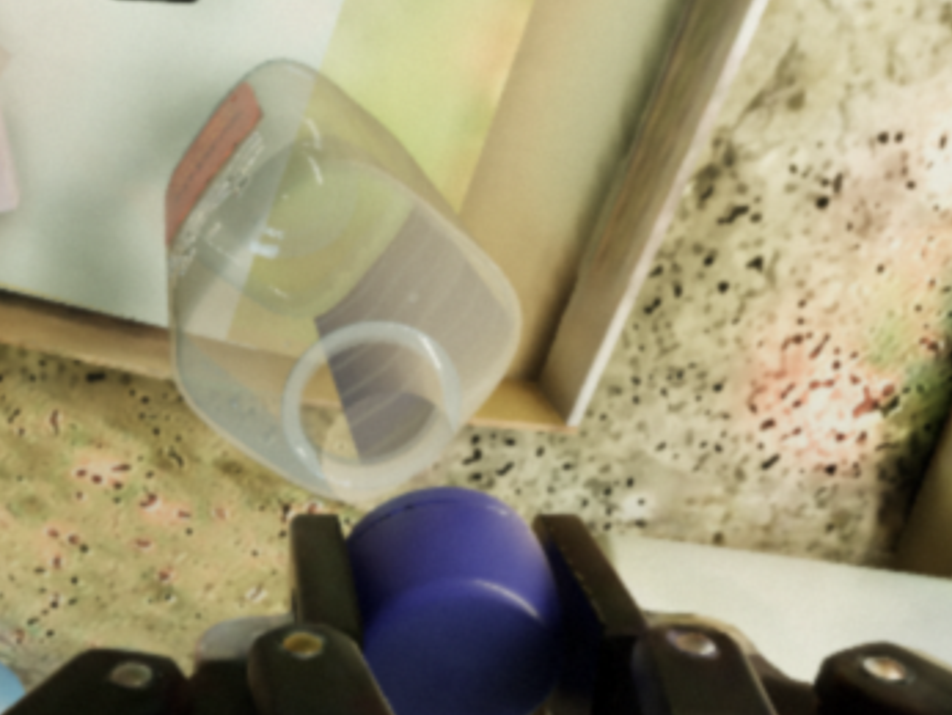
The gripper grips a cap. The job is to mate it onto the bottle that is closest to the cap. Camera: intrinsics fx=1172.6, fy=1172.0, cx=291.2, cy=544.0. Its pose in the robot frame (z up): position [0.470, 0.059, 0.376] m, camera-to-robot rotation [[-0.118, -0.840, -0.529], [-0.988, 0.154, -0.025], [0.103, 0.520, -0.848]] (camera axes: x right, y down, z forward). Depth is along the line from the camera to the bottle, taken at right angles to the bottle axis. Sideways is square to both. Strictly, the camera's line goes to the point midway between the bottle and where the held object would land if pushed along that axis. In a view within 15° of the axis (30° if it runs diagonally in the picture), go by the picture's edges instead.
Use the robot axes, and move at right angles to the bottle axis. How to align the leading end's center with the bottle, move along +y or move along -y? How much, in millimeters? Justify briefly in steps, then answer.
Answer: Move right ≈ -0.5 mm, along [0.25, -0.97, 0.00]
Move to the far side ≈ 0.2 mm, along [-0.97, -0.25, 0.00]
y: -0.5 × -0.97 + 0.2 × -0.25 = 0.4 mm
So: +y, 0.4 mm

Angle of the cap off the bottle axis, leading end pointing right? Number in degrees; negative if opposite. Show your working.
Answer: Leading end at [435, 567]
20 mm back along its center line: [454, 662]
If it were straight, that would be at [468, 650]
The difference has a component of 16.6 px left
At about 7.81 px/mm, that's 16.6 / 7.81 = 2.1 mm
Its rear end leans asin(2.1 / 20) = 6° that way, so its leading end points right
So: 6

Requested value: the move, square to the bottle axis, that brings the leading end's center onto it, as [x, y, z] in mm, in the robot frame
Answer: [-0.4, 0.4, 0.0]

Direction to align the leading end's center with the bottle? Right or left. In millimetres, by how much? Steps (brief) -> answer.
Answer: Leading end at [435, 567], bottle at [389, 454]
Gap along the axis ≈ 36.3 mm
Pushed straight on, it lands at [391, 452]
Its miss has a component of 3.0 px right
Scale that way ≈ 5.95 px/mm
Offset = 3.0 / 5.95 = 0.5 mm
So: Left, 0.5 mm

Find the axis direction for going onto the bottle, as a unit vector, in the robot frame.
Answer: [0.00, 0.00, -1.00]
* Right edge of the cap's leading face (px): [535, 537]
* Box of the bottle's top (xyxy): [322, 392, 456, 512]
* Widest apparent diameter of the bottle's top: 137 px
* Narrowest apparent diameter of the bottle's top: 119 px
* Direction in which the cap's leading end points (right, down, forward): [-0.02, -0.60, 0.80]
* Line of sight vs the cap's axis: 39°
